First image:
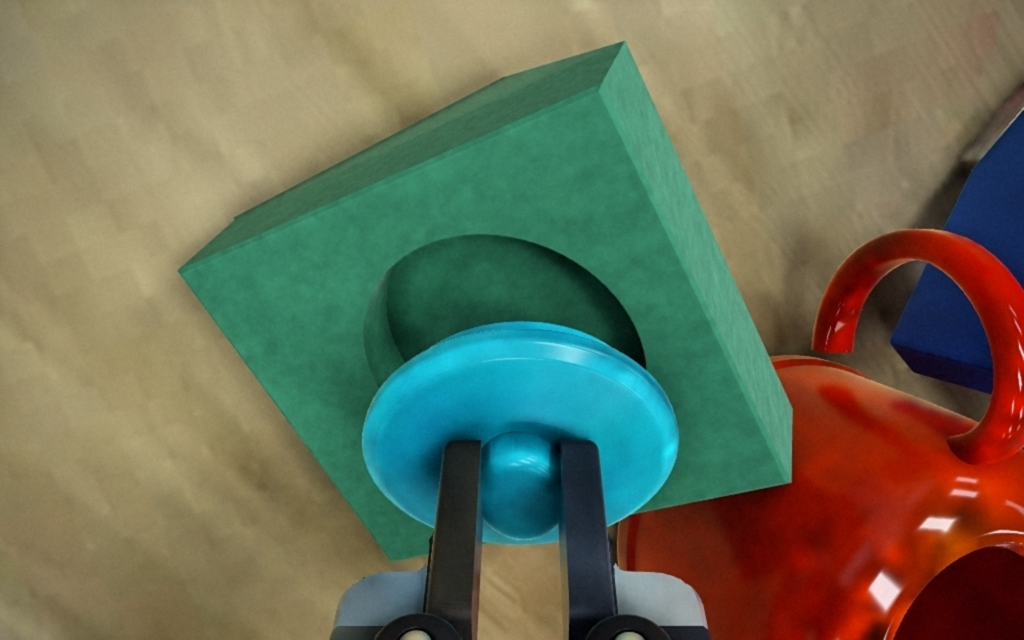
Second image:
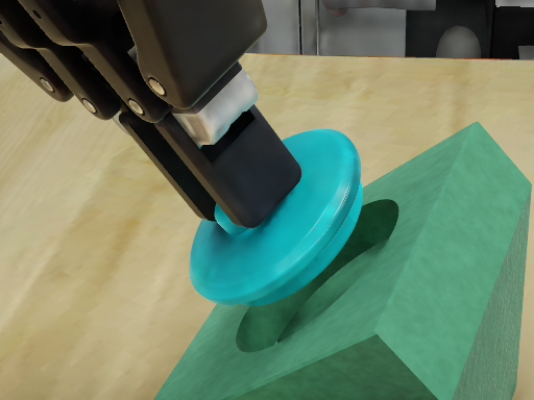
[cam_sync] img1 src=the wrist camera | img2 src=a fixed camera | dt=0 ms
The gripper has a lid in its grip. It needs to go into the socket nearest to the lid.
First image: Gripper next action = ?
Swing the lid's rear end 17 deg to the left and 3 deg toward the viewer, pivoting on its leading end. Move the lid 7.3 mm to the left and 2.9 mm away from the viewer. Then guide it straight in.
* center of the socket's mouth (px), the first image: (500, 363)
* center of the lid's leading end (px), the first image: (519, 412)
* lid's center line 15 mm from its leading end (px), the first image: (519, 475)
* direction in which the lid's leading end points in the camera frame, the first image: [0.00, -0.67, 0.75]
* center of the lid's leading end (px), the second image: (292, 233)
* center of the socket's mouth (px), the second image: (315, 273)
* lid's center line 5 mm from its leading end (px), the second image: (280, 222)
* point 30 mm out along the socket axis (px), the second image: (242, 196)
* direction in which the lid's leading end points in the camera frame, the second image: [0.64, 0.60, 0.48]
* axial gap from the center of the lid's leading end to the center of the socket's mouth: 14.7 mm
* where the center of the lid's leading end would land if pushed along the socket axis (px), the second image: (328, 272)
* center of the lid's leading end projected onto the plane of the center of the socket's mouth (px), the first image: (537, 367)
